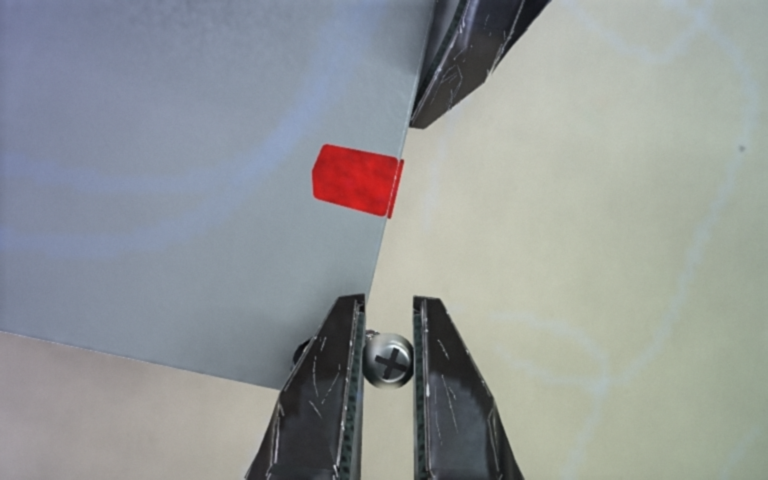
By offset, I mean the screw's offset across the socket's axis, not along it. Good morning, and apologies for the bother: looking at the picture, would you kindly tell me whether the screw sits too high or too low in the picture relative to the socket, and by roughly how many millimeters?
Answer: Too high, by 3.5 mm
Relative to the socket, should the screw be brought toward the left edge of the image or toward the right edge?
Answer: It should be brought toward the left edge.
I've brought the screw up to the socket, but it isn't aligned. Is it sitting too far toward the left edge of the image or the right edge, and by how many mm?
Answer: The right edge, 7.6 mm
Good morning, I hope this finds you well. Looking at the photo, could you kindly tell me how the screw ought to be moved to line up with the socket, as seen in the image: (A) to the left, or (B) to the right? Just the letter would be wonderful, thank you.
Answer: A
